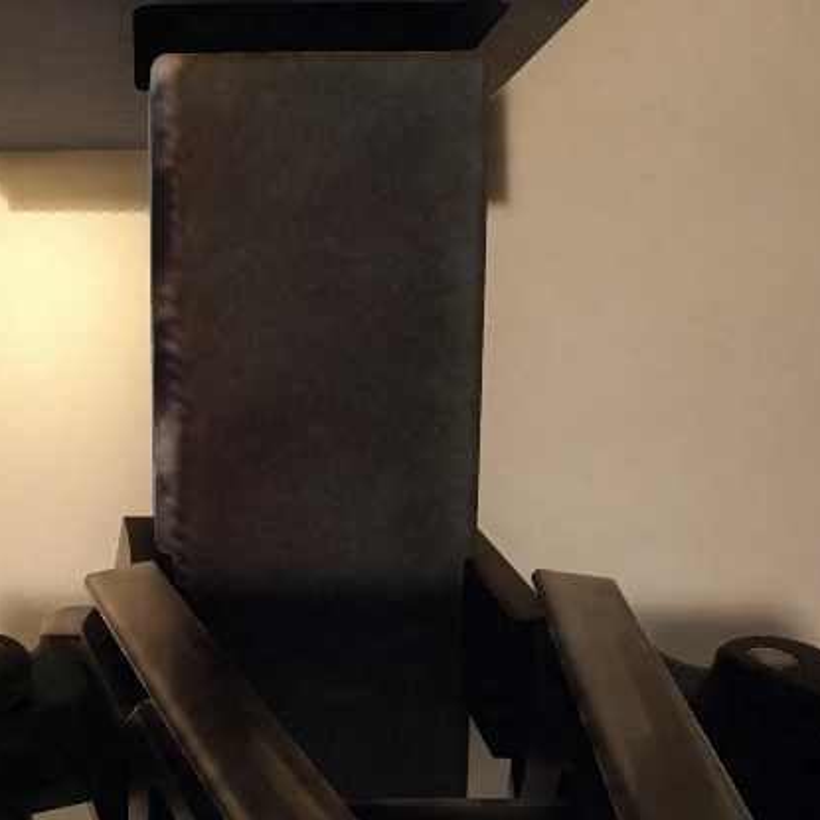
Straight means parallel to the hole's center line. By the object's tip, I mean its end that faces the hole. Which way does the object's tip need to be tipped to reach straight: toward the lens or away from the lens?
Away from the lens, by 8.4°.
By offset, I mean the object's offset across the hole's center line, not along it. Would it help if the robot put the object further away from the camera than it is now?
No
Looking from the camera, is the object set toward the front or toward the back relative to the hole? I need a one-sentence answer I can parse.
It is set toward the back.
